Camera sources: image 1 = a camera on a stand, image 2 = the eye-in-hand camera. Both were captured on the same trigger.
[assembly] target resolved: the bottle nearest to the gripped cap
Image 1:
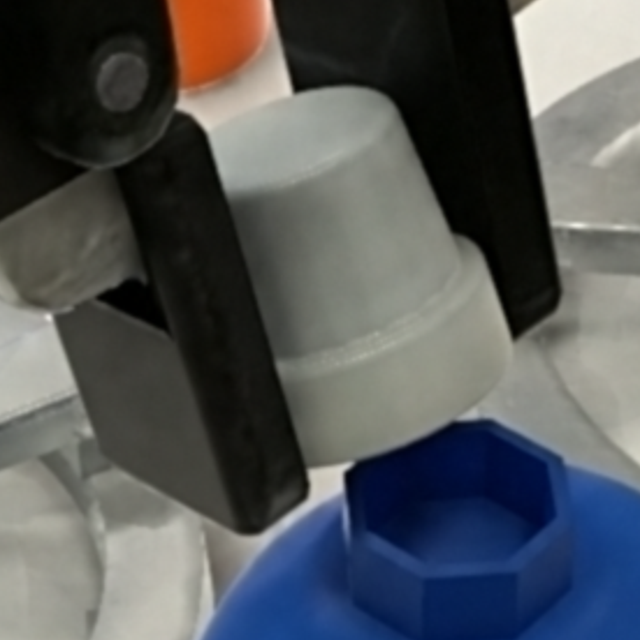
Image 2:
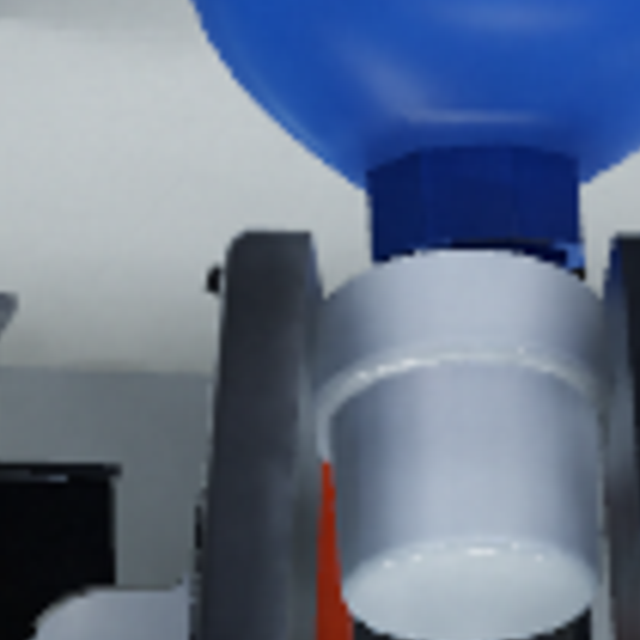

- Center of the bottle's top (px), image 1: [457, 495]
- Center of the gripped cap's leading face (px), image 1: [367, 392]
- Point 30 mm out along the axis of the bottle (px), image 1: [458, 215]
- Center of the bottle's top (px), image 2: [479, 264]
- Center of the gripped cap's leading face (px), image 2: [460, 336]
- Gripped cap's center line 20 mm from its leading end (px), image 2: [471, 556]
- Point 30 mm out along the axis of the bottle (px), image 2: [497, 606]
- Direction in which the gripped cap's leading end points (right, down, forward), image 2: [-0.05, -0.76, 0.64]
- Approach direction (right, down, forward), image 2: [-0.05, -0.96, 0.28]
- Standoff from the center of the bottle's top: 7.8 mm
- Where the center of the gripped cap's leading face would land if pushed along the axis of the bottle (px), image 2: [455, 244]
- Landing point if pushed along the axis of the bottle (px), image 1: [369, 460]
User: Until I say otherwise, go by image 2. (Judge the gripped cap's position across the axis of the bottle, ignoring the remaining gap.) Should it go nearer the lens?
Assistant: No
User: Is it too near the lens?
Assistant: Yes
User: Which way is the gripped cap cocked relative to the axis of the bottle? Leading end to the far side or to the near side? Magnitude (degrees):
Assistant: Far side, 23°
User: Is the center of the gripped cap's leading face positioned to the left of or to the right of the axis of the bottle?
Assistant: Left
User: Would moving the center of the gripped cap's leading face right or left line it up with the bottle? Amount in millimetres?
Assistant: Right, 1.9 mm
